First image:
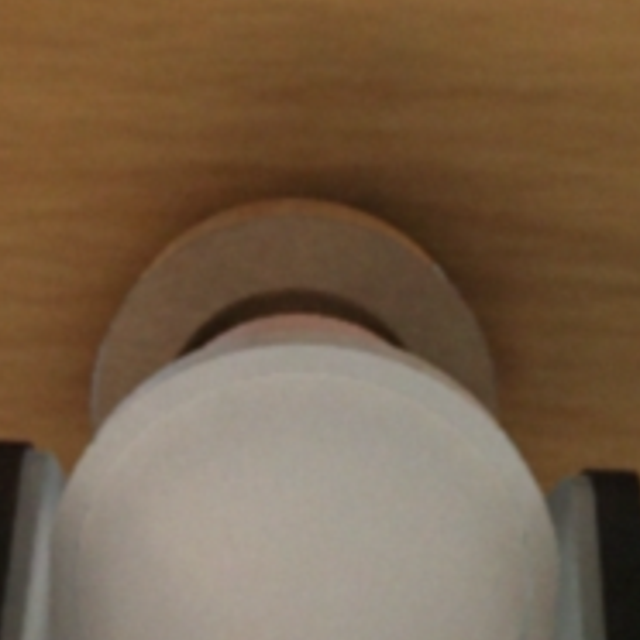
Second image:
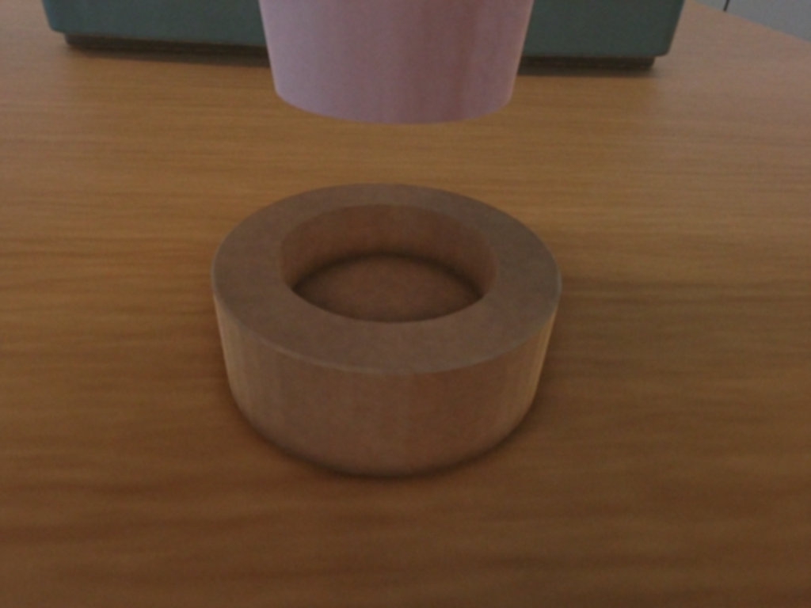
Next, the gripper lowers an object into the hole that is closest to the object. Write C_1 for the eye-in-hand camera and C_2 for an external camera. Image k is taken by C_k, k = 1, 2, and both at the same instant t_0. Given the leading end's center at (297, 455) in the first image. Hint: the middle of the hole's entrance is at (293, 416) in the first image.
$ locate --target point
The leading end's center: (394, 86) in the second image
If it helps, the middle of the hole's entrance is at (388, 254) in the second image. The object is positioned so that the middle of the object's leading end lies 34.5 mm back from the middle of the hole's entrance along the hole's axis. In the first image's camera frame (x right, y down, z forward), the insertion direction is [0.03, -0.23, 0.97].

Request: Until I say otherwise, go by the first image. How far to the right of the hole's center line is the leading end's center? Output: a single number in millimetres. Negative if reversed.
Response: 0.4
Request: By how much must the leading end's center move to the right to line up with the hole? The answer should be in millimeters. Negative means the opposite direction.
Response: -0.4
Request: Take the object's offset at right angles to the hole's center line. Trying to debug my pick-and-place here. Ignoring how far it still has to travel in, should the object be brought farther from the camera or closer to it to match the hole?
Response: Farther
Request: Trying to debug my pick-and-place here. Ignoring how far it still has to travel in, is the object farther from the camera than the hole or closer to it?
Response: Closer
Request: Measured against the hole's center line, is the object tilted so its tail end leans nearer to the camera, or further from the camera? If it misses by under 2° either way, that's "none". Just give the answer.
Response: none
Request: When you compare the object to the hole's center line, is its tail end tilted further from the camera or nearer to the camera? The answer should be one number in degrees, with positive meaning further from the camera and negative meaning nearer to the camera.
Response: -1
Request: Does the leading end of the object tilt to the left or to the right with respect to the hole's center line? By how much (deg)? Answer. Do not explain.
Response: right, 1°
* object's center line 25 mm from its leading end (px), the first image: (298, 513)
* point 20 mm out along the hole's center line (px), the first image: (294, 452)
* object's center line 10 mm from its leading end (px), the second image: (395, 28)
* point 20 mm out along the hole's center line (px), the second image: (392, 168)
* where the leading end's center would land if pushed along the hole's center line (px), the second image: (388, 244)
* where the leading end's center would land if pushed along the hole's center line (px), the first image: (294, 394)
